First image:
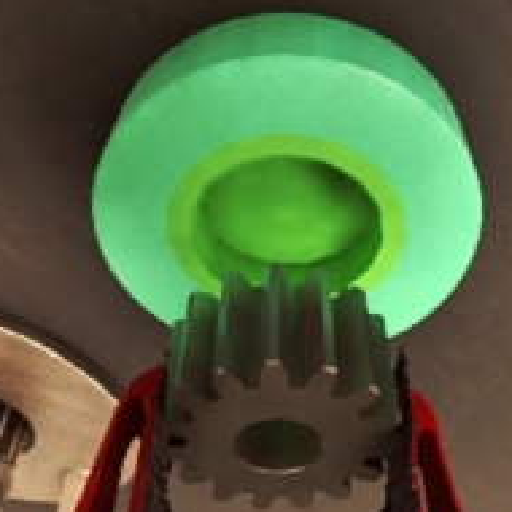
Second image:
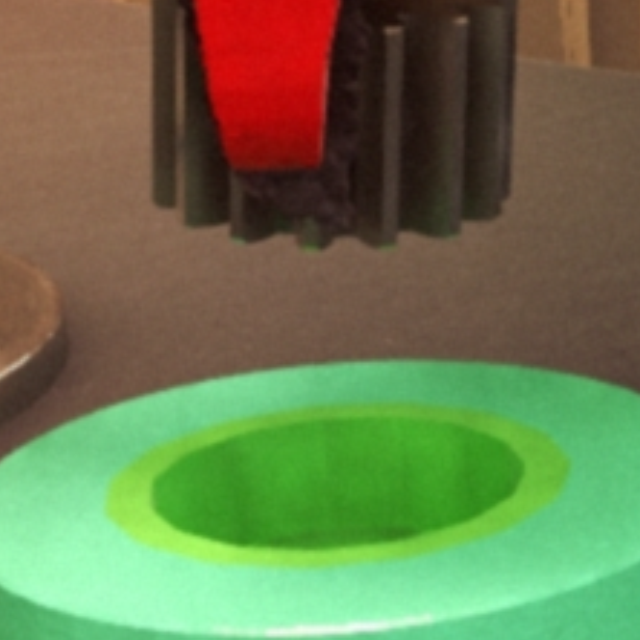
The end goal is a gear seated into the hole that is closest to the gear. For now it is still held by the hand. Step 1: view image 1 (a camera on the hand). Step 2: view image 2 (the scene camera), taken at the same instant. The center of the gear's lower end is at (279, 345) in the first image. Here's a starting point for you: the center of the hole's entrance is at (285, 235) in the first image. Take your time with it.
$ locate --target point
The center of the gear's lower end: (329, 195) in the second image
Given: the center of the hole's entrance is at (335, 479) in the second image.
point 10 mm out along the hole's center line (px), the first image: (284, 264)
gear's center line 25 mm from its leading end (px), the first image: (278, 446)
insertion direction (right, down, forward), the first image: [0.08, -0.62, 0.78]
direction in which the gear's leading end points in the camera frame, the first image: [0.05, -0.54, 0.84]
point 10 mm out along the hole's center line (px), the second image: (329, 402)
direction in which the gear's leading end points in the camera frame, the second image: [0.00, 0.93, 0.38]
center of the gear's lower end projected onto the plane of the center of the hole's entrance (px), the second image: (352, 478)
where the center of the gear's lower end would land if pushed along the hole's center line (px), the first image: (285, 229)

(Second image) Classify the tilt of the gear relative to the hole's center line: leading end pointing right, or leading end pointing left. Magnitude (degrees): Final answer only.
left, 5°

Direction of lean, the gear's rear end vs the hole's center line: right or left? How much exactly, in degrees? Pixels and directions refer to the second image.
right, 5°

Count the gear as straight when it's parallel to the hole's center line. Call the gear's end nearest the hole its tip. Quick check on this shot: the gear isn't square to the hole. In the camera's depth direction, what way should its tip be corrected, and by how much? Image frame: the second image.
Toward the camera, 2°

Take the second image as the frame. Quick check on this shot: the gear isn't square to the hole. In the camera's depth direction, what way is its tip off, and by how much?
Away from the camera, 2°
